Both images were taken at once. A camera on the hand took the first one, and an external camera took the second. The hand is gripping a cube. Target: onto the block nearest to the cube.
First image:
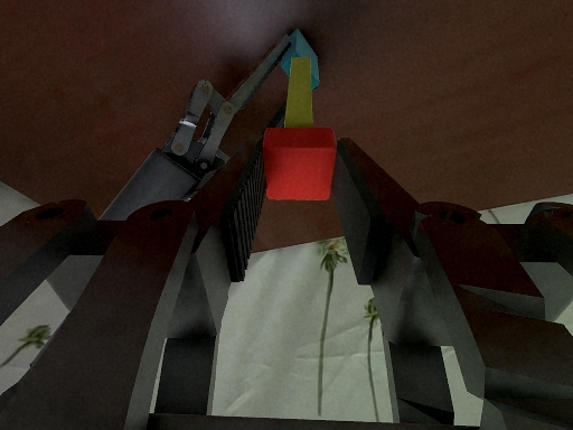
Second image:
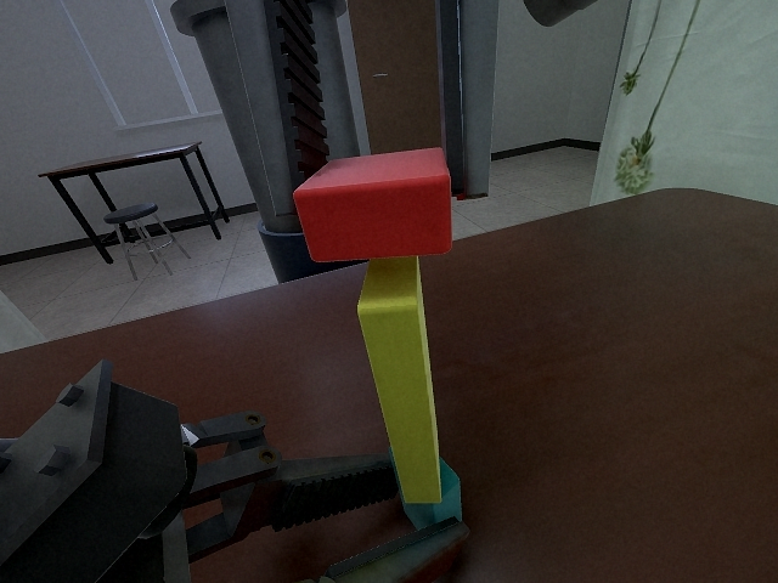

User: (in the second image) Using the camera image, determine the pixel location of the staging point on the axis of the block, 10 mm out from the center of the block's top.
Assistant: x=384, y=234
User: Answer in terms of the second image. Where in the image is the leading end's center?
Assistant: x=386, y=231
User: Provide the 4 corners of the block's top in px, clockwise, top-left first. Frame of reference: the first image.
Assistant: x=284, y=124, x=313, y=123, x=311, y=171, x=286, y=171
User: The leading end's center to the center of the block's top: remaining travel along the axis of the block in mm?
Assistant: 9 mm
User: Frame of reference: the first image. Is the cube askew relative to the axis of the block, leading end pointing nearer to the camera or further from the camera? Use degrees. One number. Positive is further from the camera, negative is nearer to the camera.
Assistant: 0
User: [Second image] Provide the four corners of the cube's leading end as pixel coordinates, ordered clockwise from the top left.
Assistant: x=341, y=215, x=446, y=205, x=453, y=255, x=309, y=265
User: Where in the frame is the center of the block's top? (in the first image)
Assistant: x=298, y=149
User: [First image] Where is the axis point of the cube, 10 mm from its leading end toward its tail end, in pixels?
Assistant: x=298, y=169
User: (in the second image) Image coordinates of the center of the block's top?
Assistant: x=390, y=272
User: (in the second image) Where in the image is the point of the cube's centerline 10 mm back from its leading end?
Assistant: x=380, y=190
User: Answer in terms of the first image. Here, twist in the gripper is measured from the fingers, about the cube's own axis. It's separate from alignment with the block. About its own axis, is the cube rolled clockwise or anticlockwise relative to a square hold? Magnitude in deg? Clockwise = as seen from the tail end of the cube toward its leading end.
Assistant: 1 degree clockwise
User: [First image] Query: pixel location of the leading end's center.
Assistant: x=298, y=155
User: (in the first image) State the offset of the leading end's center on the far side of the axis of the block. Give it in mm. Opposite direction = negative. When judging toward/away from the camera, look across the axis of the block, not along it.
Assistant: -3
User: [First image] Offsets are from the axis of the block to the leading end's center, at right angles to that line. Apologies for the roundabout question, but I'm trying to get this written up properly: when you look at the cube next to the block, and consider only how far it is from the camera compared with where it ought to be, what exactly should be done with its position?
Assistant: Move it farther from the camera
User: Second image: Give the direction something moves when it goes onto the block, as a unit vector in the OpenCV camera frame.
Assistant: [0.14, 0.83, 0.53]
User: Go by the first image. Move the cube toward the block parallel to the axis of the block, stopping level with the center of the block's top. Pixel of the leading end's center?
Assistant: x=298, y=144
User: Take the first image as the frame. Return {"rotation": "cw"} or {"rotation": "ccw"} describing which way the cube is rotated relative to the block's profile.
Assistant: {"rotation": "cw"}
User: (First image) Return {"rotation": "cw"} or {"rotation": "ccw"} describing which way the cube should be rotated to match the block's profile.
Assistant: {"rotation": "ccw"}
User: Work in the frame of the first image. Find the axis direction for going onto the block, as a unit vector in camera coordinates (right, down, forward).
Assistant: [0.04, -0.77, 0.64]
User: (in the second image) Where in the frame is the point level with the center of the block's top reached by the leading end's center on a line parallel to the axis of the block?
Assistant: x=391, y=265
